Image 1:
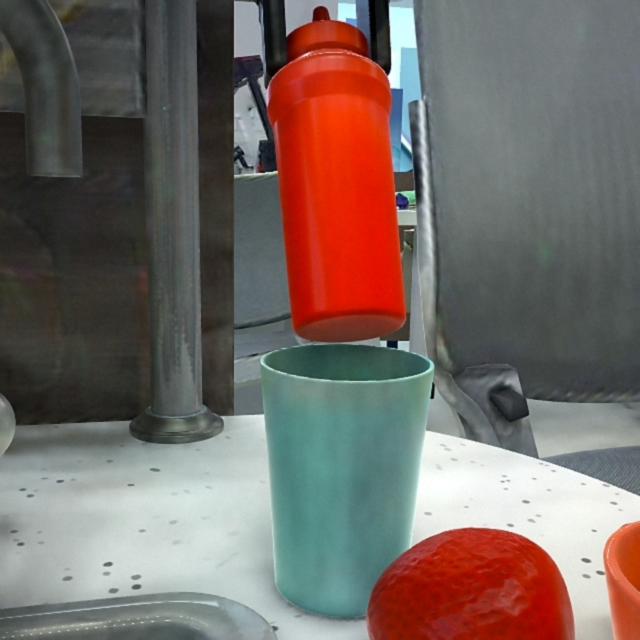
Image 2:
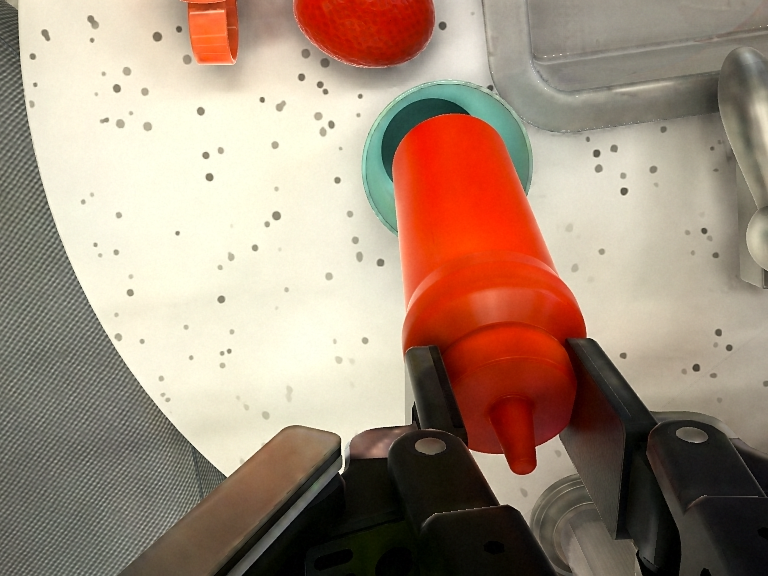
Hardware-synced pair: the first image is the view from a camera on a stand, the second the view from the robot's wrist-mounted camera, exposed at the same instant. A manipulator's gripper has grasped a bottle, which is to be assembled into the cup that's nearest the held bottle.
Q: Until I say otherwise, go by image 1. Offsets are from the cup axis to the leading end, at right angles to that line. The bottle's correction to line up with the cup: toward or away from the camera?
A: Away
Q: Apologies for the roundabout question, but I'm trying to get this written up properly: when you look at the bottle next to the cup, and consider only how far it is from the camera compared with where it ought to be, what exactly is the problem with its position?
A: It's too close to the camera
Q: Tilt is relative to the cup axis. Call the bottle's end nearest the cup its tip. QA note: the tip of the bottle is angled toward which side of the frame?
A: Right
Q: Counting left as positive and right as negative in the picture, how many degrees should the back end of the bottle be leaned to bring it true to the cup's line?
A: -7°
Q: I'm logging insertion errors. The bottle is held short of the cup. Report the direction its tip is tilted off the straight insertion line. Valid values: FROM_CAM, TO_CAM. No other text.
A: TO_CAM
